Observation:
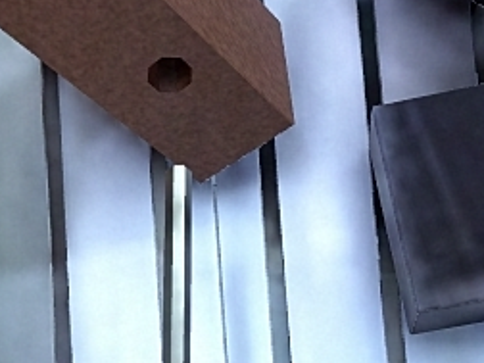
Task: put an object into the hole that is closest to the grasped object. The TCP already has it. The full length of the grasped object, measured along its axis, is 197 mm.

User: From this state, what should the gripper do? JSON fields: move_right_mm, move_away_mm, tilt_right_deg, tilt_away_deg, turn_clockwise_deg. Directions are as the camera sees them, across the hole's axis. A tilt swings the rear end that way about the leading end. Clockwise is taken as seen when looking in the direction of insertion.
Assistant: {"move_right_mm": 0.0, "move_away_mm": 0.4, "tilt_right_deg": 4, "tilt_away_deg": 2, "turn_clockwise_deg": 0}

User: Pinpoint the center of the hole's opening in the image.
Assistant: (170, 75)

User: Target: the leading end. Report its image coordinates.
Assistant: (178, 175)

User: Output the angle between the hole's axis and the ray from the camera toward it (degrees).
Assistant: 43.9

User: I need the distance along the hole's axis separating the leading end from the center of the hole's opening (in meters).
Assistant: 0.0281

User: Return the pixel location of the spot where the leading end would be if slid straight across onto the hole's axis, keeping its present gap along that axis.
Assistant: (178, 176)

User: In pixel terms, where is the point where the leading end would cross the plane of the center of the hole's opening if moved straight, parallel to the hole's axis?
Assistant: (170, 74)
